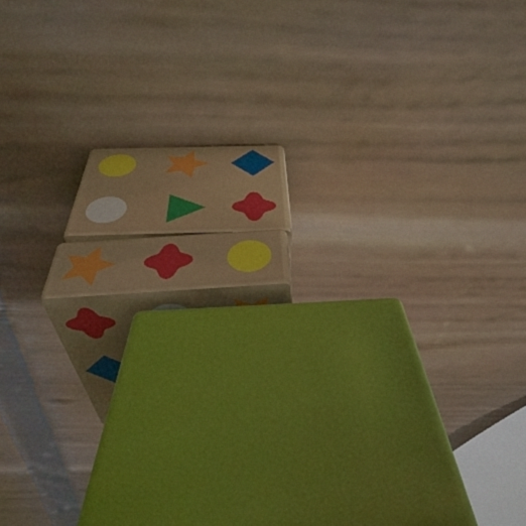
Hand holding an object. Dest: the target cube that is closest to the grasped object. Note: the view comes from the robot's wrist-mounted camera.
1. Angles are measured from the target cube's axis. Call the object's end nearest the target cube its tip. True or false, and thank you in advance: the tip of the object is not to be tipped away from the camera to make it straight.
True
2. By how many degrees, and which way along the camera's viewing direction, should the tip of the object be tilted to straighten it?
11° toward the camera
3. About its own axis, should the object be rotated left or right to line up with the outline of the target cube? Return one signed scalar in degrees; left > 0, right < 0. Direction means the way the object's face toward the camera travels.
0
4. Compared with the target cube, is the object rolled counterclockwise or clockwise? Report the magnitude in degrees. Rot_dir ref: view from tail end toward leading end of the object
0°
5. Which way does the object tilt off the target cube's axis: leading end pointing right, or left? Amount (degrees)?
2° right
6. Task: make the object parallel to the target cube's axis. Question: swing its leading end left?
yes
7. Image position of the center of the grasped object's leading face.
[273, 395]
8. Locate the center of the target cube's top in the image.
[184, 364]
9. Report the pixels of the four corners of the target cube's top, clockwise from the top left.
[36, 299], [292, 283], [296, 414], [100, 427]
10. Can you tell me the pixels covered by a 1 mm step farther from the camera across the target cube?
2.3
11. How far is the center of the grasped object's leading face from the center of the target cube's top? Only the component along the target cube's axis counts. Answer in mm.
9.3 mm
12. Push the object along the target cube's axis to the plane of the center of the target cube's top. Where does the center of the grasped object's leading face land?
[271, 361]
